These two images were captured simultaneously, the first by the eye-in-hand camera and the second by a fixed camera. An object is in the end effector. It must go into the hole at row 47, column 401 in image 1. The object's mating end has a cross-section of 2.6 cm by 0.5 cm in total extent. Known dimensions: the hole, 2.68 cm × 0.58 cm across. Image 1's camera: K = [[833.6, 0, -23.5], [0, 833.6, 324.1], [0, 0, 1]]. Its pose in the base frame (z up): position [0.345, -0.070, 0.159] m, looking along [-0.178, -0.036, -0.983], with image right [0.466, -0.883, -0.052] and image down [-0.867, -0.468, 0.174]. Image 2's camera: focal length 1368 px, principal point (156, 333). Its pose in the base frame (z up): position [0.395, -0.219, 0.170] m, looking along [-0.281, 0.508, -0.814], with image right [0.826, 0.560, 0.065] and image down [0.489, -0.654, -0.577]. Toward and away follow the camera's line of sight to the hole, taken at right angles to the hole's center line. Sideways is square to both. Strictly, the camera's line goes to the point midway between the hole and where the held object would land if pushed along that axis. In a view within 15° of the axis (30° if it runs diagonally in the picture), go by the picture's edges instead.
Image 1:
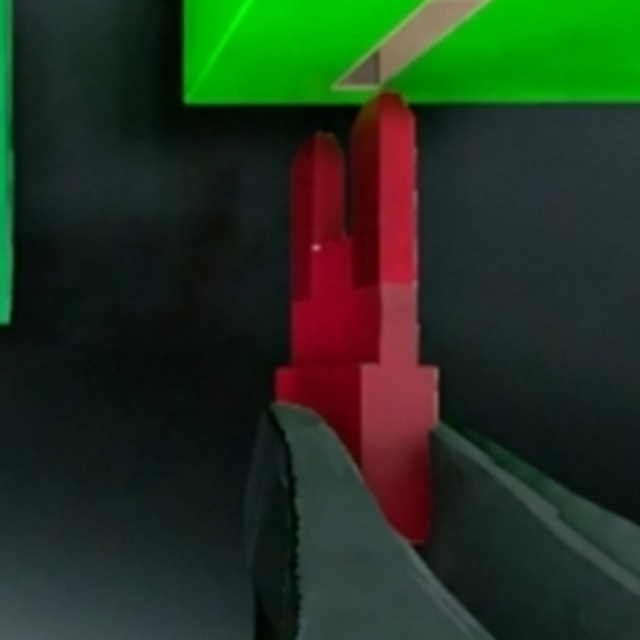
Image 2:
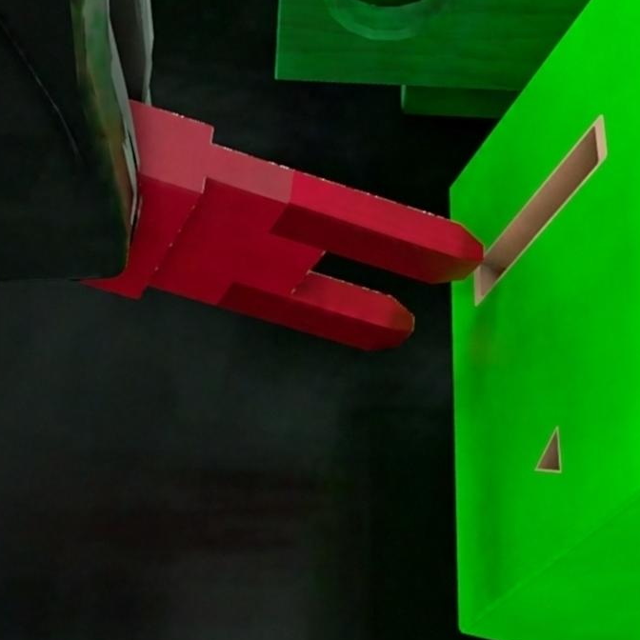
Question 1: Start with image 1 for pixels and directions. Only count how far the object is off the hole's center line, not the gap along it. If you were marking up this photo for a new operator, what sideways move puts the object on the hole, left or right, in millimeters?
Right, 6.7 mm

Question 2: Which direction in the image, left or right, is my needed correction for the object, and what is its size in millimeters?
Right, 6.7 mm

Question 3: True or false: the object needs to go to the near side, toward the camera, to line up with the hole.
True

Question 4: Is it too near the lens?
No

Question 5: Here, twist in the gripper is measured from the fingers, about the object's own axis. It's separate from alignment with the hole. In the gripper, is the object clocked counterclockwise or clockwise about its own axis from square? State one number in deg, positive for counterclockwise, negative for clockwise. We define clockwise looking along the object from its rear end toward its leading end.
-6

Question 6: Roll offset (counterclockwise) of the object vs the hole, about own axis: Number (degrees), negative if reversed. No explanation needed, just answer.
-6

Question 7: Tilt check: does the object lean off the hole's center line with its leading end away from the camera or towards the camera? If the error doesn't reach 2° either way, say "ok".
ok
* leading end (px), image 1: (346, 118)
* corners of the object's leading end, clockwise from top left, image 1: (298, 142), (380, 87), (406, 88), (319, 142)
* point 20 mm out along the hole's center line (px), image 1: (404, 209)
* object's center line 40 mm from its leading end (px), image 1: (348, 395)
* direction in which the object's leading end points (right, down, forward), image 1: [0.02, -1.00, 0.07]
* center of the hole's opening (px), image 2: (534, 216)
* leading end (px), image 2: (439, 298)
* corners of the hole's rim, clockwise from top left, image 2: (595, 124), (599, 162), (481, 298), (479, 262)
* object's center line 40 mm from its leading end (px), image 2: (143, 207)
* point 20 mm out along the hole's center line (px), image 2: (378, 169)
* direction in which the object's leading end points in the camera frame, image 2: [0.94, 0.27, 0.18]
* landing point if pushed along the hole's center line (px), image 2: (461, 305)
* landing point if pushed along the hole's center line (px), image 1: (346, 97)
